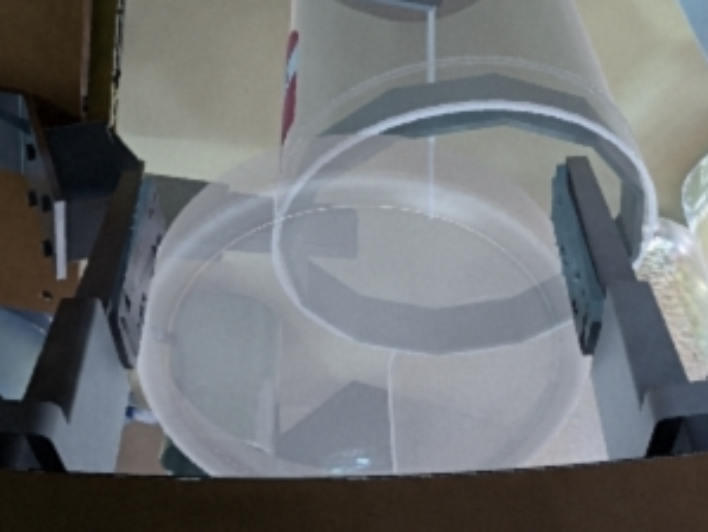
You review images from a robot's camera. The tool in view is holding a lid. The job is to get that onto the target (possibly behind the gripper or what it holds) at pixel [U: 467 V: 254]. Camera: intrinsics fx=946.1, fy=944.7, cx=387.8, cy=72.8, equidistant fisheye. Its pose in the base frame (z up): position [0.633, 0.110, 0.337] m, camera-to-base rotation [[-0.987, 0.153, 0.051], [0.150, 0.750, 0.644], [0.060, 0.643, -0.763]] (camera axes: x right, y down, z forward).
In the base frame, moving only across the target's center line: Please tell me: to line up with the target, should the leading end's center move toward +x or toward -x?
-x
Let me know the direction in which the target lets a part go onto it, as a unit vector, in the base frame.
[0.00, 0.00, -1.00]
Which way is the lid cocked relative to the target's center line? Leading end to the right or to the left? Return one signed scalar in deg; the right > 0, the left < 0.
0
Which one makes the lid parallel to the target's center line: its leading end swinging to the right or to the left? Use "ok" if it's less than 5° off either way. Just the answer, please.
ok
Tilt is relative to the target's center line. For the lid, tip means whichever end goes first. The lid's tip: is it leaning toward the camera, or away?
away
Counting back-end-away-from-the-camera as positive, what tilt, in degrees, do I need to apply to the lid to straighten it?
17 degrees
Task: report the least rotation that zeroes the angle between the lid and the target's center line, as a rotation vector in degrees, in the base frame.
[-17, 1, 0]
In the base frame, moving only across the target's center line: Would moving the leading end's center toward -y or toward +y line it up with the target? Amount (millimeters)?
5.9 mm +y
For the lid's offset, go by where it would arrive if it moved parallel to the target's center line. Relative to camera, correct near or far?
Far
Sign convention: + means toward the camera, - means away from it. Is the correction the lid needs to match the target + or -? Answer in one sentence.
The correction is -.
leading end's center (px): (362, 325)
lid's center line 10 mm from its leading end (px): (362, 353)
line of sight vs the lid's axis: 38°
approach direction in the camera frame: [-0.06, -0.64, 0.76]
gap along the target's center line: 20.8 mm
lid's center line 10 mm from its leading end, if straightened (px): (364, 362)
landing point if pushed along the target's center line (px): (358, 254)
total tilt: 17°
